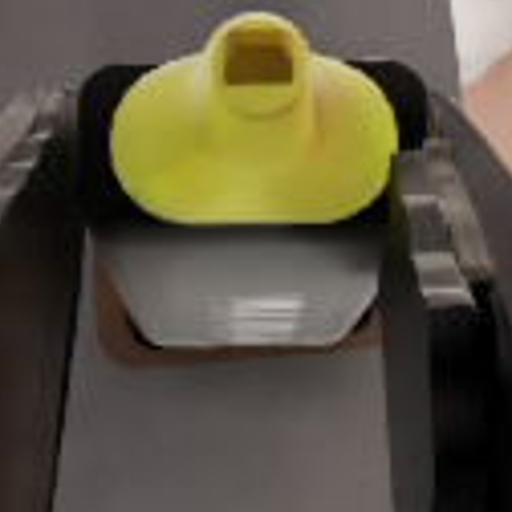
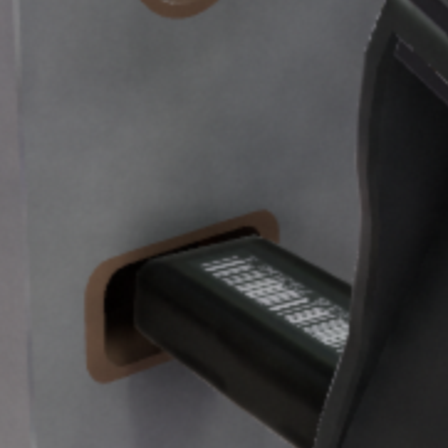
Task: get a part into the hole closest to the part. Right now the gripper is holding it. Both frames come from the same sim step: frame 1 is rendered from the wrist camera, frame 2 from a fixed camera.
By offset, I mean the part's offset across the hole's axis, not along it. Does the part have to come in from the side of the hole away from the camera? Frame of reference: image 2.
No

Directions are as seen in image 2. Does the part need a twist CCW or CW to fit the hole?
It needs a 4° twist CCW.

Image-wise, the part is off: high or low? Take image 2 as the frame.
High

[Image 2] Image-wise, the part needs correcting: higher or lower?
Lower
